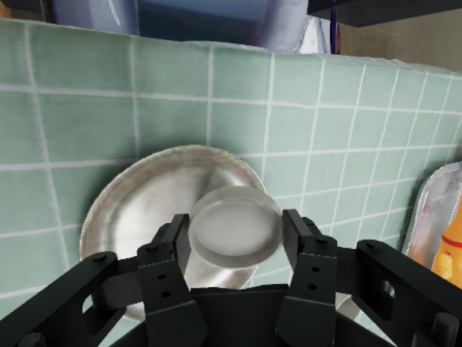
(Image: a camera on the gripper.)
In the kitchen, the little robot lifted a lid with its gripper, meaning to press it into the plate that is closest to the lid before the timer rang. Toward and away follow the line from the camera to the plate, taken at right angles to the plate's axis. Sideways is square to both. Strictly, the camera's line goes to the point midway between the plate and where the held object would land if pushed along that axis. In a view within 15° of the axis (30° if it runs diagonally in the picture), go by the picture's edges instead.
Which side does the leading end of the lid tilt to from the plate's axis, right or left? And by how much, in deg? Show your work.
Leading end at (236, 224)
10 mm back along its center line: (236, 235)
If it were straight, that would be at (244, 231)
The difference has a component of 8.8 px left
At about 1.83 px/mm, that's 8.8 / 1.83 = 4.8 mm
Its back end leans asin(4.8 / 10) = 29° that way, so its leading end points right
So: right, 29 deg
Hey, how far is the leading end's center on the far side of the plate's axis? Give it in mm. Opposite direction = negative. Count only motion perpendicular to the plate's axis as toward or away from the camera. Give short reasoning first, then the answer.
Leading end at (236, 224), plate at (190, 240)
Gap along the axis ≈ 43.0 mm
Pushed straight in, it lands at (207, 198)
Its miss has a component of 19.9 px closer to the camera
Scale that way ≈ 1.19 px/mm
Offset = 19.9 / 1.19 = 16.7 mm
So: -16.7
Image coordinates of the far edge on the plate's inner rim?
(236, 286)
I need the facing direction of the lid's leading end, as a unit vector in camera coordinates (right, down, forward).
[-0.05, -0.59, 0.81]
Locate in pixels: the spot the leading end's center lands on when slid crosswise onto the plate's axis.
(215, 273)
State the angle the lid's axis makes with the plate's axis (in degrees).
29 deg
